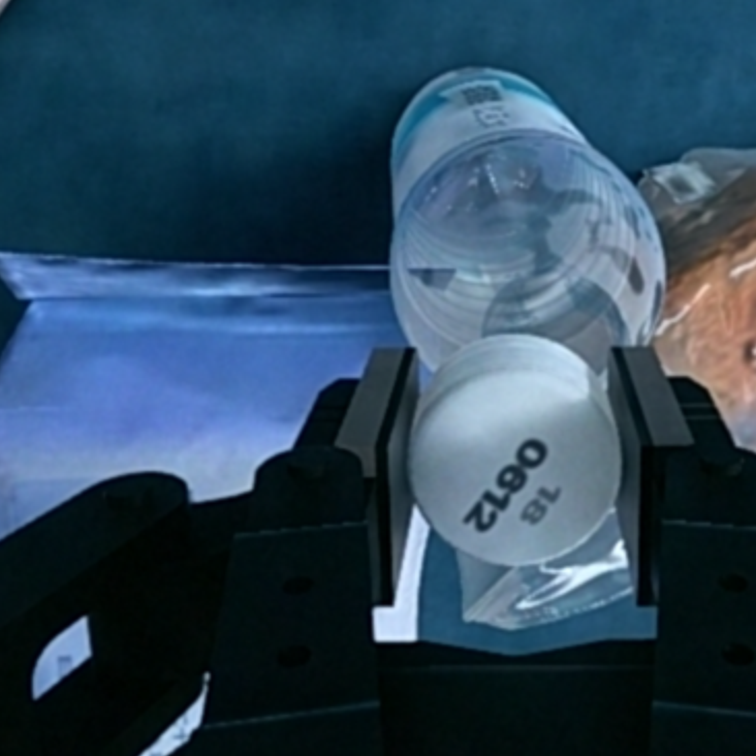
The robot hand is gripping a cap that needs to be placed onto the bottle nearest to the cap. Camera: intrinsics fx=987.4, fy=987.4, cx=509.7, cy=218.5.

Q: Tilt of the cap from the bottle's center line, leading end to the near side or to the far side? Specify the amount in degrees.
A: 7° to the far side

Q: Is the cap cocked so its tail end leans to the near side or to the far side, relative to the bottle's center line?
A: Near side

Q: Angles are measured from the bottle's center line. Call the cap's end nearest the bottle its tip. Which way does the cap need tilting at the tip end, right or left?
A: Left

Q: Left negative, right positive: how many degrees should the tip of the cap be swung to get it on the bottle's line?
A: -5°
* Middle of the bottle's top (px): (567, 372)
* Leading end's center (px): (513, 424)
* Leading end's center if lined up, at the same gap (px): (580, 406)
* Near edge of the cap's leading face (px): (484, 335)
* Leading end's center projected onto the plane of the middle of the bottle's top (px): (504, 388)
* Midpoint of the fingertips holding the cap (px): (513, 421)
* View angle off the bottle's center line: 28°
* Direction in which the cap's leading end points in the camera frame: [0.00, -0.22, 0.98]

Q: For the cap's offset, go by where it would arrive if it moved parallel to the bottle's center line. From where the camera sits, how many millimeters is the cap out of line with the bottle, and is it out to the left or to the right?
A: 11 mm, to the left

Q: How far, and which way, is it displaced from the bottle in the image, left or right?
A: 11 mm left
